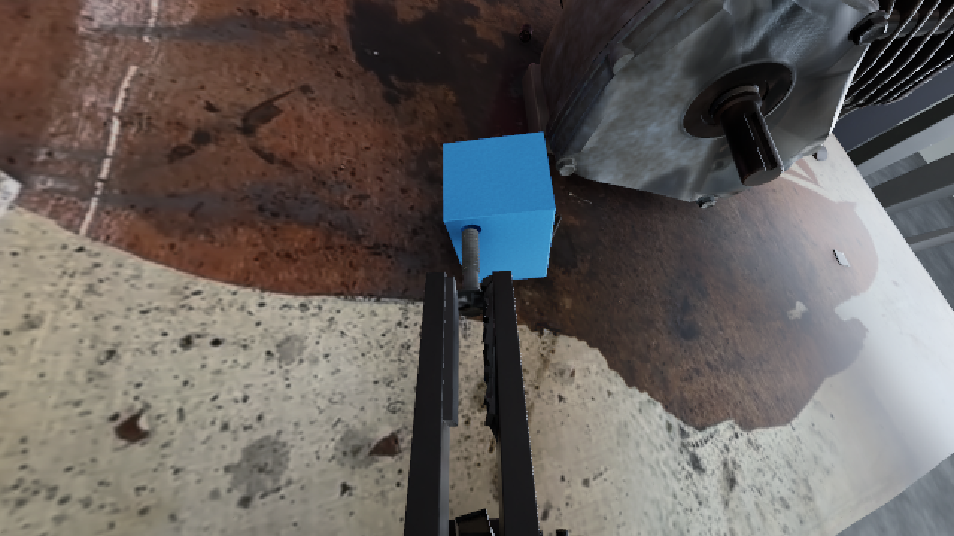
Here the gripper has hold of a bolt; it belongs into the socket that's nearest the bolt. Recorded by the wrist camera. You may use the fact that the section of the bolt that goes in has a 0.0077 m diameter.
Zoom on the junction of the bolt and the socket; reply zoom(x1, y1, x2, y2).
zoom(380, 180, 530, 330)
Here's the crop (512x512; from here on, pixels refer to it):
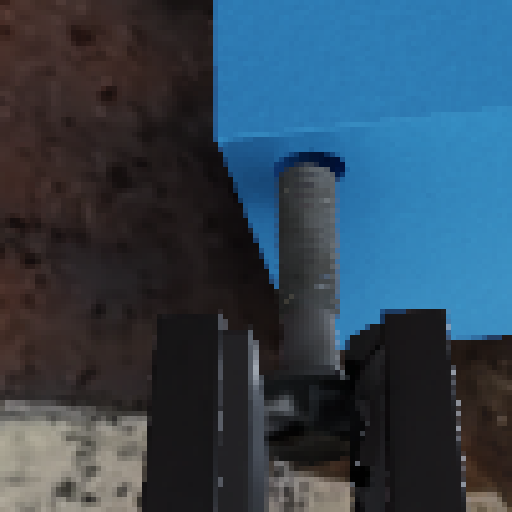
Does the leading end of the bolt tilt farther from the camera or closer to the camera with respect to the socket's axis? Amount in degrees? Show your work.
Leading end at (306, 181)
30 mm back along its center line: (309, 393)
If it were straight, that would be at (315, 398)
The difference has a component of 5.3 px closer to the camera
At about 2.82 px/mm, that's 5.3 / 2.82 = 1.9 mm
Its back end leans asin(1.9 / 30) = 4° that way, so its leading end points farther from the camera
=> 4° farther
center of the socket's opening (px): (309, 170)
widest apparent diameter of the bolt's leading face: 60 px
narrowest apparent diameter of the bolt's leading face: 33 px
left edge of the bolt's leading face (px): (276, 182)
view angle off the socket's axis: 60°
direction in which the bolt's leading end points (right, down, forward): [-0.02, -0.88, 0.47]
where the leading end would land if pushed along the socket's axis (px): (305, 169)
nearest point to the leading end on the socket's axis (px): (310, 182)
